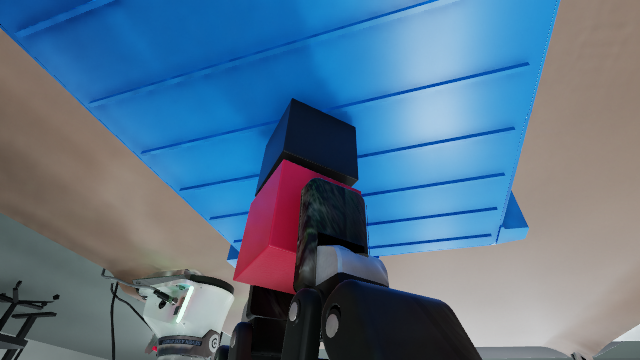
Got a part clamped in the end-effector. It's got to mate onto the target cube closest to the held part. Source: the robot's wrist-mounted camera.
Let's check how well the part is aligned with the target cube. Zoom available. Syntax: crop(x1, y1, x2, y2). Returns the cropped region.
crop(230, 40, 450, 260)
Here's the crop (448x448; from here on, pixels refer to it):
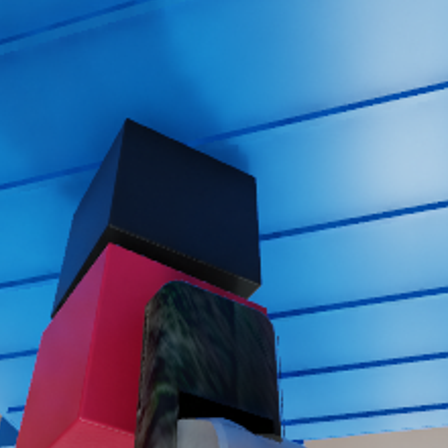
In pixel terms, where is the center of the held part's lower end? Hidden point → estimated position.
(150, 320)
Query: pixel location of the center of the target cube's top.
(151, 303)
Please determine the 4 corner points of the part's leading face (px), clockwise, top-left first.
(109, 240), (268, 307), (180, 380), (41, 332)
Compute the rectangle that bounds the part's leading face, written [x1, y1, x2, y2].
[41, 240, 268, 380]
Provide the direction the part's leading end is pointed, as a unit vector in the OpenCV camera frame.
[0.05, -0.78, 0.63]
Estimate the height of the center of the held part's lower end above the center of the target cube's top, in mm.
6.6
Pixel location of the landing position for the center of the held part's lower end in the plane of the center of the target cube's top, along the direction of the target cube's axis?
(152, 296)
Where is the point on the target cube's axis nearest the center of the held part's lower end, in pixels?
(149, 327)
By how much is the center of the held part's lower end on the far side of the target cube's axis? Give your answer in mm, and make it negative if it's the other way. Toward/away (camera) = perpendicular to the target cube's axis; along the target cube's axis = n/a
-2.5
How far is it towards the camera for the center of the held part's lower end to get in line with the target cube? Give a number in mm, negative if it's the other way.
-2.5
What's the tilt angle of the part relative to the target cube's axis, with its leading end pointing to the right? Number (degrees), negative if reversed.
1
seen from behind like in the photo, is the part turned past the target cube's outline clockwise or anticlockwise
clockwise
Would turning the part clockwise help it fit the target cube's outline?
No.
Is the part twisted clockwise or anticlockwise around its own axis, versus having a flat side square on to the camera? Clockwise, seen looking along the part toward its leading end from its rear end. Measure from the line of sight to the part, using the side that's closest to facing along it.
Clockwise
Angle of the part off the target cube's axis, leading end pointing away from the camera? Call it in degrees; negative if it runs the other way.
-2
